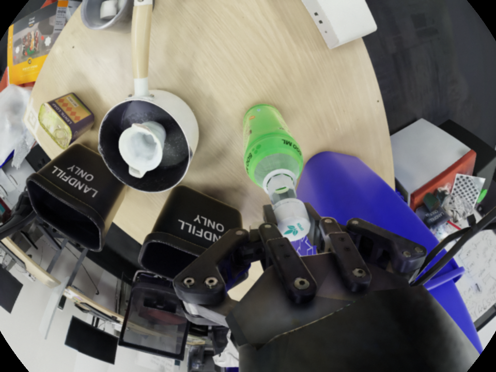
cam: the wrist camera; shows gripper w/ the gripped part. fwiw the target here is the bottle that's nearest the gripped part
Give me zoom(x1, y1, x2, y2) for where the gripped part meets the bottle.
zoom(230, 160, 330, 260)
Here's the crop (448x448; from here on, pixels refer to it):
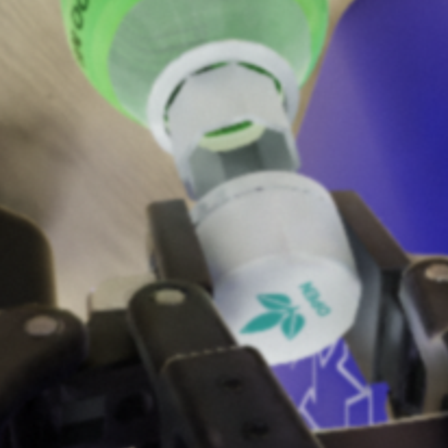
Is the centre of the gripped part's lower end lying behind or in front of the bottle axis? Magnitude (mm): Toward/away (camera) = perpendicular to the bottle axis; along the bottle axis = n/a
6 mm behind
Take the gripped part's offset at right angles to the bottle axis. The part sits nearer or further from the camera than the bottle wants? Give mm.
Further, 6 mm.
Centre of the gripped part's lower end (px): (258, 230)
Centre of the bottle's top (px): (239, 165)
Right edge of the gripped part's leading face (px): (336, 210)
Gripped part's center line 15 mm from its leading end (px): (274, 290)
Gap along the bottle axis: 12 mm
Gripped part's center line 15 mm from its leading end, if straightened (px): (273, 290)
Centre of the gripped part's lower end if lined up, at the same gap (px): (250, 208)
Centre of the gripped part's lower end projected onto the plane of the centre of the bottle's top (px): (247, 187)
